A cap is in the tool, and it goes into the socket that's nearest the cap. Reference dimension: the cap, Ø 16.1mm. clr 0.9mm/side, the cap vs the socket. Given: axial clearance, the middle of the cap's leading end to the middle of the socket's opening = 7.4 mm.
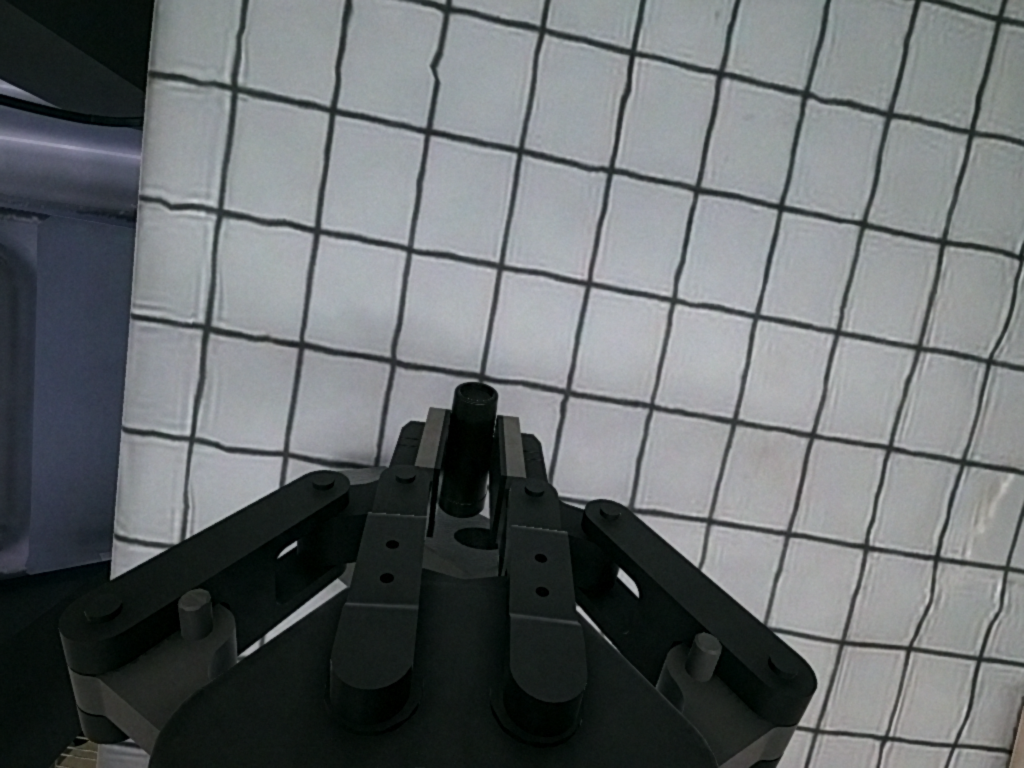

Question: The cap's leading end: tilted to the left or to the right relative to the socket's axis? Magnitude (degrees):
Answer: left, 1 degree
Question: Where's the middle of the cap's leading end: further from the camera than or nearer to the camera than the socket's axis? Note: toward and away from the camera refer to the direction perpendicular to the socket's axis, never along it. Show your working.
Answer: Leading end at (461, 502), socket at (481, 538)
Gap along the axis ≈ 7.4 mm
Pushed straight in, it lands at (458, 523)
Its miss has a component of 11.6 px further from the camera
Scale that way ≈ 1.14 px/mm
Offset = 11.6 / 1.14 = 10.2 mm
Answer: further
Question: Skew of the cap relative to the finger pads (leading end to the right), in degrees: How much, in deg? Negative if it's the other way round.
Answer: 0
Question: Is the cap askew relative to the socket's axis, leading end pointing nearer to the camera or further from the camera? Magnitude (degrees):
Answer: further, 21 degrees
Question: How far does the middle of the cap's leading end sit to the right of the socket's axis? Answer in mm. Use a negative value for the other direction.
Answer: -8.1
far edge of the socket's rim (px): (482, 527)
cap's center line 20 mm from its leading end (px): (467, 454)
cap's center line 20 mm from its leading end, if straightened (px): (468, 445)
